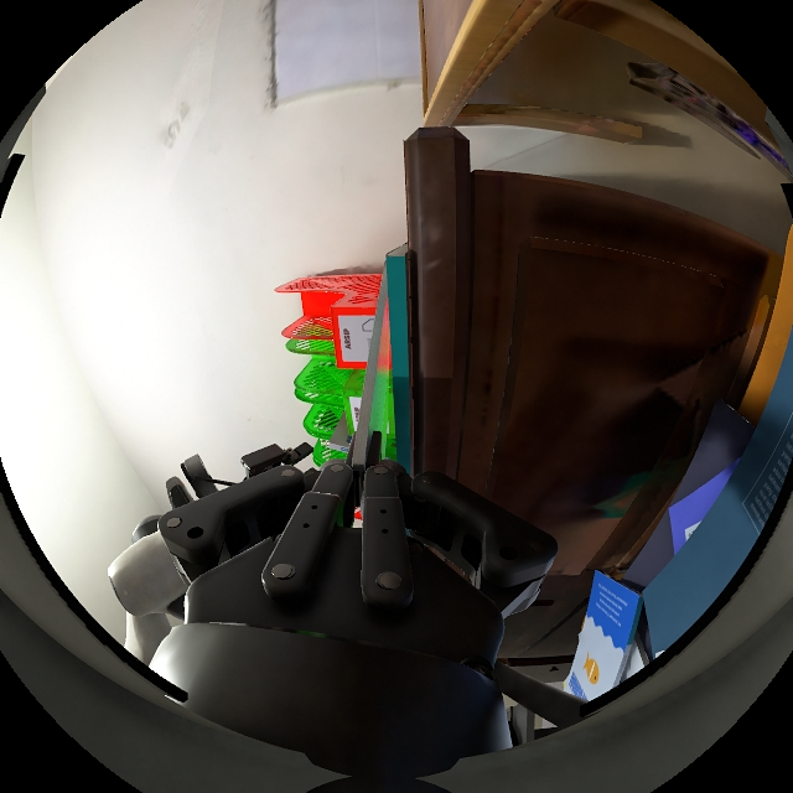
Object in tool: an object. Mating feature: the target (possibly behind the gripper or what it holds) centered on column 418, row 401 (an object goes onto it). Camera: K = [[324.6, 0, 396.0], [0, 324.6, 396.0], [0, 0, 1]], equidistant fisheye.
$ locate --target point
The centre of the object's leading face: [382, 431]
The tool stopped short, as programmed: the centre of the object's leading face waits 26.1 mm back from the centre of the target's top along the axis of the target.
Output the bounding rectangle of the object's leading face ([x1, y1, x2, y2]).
[364, 259, 392, 560]
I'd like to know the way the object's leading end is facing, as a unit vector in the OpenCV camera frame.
[1.00, 0.06, -0.01]
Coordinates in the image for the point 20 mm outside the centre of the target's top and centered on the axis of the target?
[395, 399]
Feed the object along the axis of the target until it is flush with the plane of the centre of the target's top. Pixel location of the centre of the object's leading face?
[413, 433]
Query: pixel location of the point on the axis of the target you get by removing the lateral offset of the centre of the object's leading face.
[388, 399]
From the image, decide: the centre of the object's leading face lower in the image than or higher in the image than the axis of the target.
lower
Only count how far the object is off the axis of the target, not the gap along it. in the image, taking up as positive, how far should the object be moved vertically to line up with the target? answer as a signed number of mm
+27 mm
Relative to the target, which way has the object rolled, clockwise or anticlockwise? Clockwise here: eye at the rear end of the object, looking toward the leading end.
clockwise
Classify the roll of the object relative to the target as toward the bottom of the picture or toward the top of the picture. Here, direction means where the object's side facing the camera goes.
down
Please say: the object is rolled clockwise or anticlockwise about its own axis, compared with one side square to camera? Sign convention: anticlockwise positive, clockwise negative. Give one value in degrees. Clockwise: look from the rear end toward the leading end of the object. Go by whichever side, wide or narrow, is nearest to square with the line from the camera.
33
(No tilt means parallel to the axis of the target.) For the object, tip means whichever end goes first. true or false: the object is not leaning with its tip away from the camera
false
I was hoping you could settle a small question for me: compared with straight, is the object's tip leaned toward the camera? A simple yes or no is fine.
No
